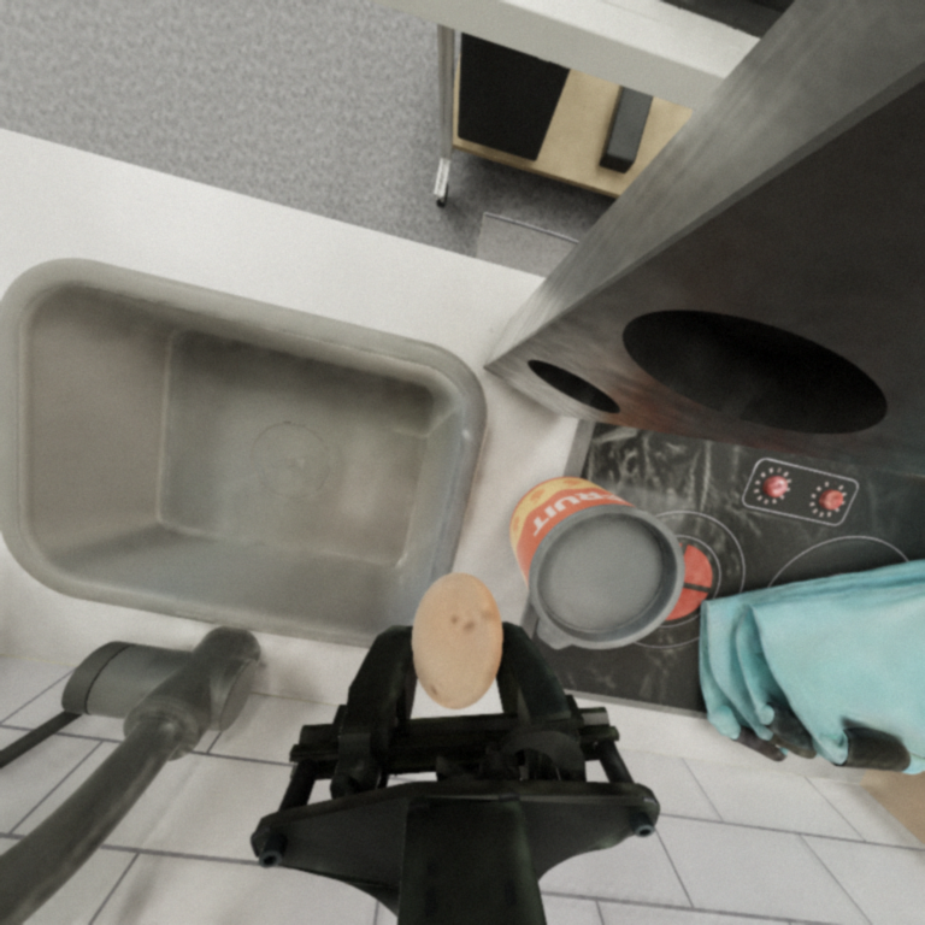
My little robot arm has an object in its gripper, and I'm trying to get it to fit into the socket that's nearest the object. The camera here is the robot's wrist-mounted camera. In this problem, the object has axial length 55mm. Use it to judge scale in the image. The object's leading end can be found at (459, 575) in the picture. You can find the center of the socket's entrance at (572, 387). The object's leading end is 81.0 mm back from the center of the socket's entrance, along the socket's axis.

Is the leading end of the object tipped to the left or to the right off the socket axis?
Left
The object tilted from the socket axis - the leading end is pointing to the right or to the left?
Left
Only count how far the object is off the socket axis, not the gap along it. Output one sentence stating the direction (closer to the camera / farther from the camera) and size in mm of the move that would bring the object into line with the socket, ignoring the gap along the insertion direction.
Move it 12.4 mm closer to the camera.
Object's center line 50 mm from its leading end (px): (455, 687)
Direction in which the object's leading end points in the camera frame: [0.04, -0.99, -0.15]
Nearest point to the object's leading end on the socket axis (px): (449, 586)
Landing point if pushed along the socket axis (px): (571, 395)
